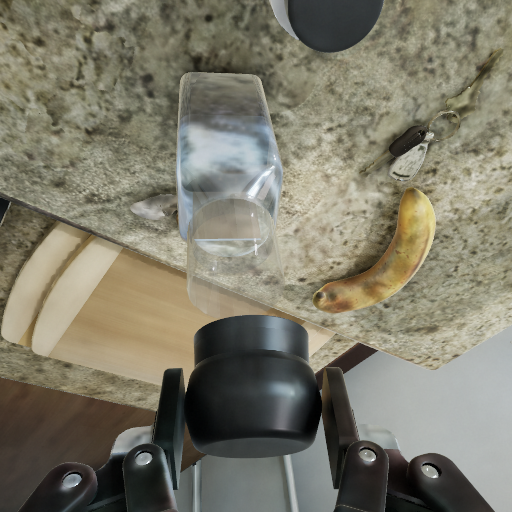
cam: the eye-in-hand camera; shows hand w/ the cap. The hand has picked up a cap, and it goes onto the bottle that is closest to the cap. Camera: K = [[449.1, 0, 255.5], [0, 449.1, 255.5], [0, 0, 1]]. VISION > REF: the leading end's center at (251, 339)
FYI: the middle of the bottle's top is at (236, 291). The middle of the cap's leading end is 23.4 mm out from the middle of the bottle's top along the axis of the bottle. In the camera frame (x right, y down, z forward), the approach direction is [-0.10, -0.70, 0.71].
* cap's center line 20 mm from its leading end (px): (252, 387)
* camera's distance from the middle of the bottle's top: 20.1 cm
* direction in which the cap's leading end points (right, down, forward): [-0.03, -0.83, 0.55]
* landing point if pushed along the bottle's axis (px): (246, 296)
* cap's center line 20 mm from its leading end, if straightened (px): (255, 382)
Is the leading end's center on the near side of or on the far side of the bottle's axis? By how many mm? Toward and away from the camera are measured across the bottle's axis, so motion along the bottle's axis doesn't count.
4.5 mm to the far side
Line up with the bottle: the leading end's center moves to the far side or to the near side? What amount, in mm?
4.5 mm to the near side
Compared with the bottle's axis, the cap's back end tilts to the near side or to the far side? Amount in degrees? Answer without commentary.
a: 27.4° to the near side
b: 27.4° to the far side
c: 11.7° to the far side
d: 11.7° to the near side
c
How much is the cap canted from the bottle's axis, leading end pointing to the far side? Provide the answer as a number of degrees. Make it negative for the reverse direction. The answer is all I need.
-11.7
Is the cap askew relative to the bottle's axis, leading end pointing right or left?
right
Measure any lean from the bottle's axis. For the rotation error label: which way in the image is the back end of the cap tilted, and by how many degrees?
Left, 4.2°
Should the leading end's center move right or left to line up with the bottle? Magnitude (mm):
4.1 mm left
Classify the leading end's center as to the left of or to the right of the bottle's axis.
right
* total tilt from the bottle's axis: 12.5°
